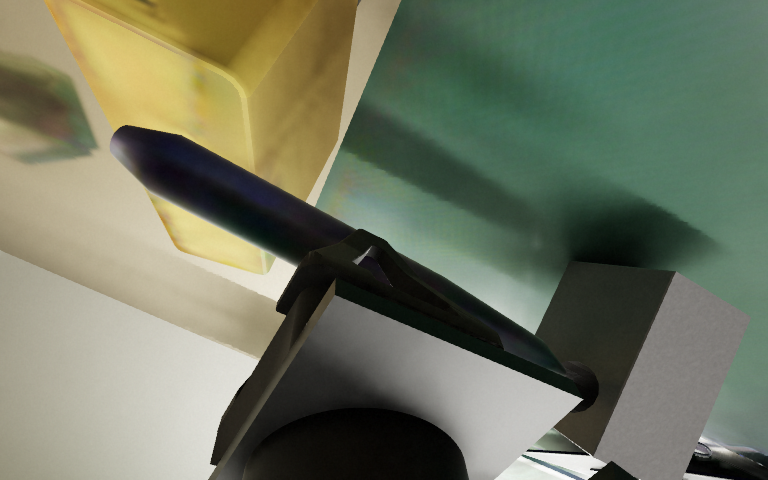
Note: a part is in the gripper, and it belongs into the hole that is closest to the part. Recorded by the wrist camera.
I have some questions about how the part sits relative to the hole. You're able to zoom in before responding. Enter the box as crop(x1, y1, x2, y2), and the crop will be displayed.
crop(510, 290, 660, 440)
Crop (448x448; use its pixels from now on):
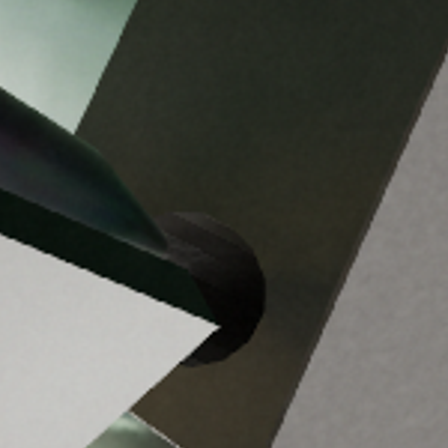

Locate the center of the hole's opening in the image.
[180, 285]

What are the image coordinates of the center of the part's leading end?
[152, 243]

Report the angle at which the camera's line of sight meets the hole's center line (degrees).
51

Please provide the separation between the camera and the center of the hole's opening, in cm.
26.0 cm

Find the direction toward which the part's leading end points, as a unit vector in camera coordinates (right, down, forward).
[0.87, 0.47, 0.18]

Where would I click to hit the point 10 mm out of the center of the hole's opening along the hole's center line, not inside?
[134, 262]

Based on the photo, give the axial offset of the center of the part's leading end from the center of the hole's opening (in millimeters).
7

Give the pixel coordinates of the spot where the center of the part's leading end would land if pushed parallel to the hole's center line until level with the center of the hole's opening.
[183, 258]

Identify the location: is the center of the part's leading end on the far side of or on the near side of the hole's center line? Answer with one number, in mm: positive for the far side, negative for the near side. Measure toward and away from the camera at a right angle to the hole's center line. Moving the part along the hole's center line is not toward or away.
+2
